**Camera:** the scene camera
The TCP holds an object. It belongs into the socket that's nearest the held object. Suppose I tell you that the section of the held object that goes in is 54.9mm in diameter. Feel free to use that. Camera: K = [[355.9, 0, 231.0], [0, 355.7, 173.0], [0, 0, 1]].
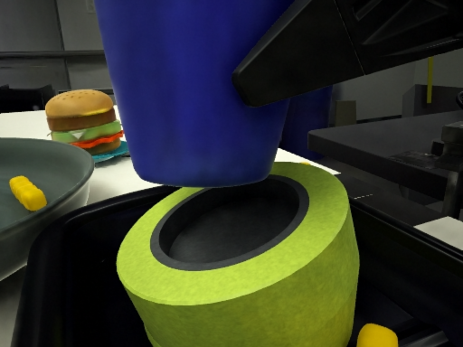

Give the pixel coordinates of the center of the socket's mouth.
[227, 214]

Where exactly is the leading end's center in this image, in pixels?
[204, 176]

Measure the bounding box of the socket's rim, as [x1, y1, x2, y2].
[158, 178, 299, 263]

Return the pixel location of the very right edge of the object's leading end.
[267, 175]

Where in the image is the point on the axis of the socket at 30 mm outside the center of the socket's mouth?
[202, 143]

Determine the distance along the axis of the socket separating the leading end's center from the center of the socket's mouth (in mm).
15.9

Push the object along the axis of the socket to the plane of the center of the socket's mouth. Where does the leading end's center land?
[216, 210]

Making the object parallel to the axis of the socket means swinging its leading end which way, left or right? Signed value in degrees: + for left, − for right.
-20

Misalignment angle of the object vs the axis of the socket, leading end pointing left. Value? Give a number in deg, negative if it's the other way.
+20

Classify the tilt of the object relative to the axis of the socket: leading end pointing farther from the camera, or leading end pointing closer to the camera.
closer

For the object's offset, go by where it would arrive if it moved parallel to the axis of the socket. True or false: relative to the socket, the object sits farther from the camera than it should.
True

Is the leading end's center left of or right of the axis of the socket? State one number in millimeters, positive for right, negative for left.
-3.5

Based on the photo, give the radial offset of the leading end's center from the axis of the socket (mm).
6.7
